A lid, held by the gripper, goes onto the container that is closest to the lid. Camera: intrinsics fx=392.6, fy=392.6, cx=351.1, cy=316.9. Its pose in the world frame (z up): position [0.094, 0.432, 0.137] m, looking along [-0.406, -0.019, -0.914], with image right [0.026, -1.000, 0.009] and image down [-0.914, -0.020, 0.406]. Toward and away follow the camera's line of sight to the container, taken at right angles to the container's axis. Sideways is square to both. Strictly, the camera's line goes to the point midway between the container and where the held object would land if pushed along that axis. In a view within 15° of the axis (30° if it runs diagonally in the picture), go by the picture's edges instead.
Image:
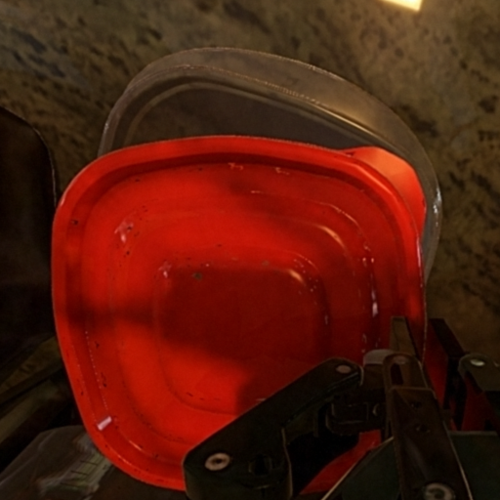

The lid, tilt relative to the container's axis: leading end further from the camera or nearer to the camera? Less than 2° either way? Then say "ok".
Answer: Further
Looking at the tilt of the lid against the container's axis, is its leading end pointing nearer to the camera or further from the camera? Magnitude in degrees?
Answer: Further, 8.4°
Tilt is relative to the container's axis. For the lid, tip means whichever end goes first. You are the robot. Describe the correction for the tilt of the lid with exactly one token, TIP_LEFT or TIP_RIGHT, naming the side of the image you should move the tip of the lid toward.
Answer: TIP_LEFT
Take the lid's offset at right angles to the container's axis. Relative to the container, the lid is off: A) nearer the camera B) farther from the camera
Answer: B
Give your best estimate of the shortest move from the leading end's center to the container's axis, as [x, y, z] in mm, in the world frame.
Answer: [19.2, 0.2, 0.0]
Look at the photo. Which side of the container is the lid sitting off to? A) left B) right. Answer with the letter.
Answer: B
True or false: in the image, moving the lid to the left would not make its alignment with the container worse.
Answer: True
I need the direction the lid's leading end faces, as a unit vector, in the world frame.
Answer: [-0.18, -0.01, -0.98]
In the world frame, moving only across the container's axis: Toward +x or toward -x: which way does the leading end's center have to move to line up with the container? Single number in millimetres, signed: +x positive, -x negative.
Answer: 19.2
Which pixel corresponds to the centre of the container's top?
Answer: (258, 271)
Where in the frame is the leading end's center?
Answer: (252, 325)
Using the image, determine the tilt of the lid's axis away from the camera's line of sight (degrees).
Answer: 20.4°
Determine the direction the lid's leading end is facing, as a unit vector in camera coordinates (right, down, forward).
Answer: [0.00, -0.24, 0.97]
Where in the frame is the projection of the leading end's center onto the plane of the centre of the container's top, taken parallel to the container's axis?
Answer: (261, 309)
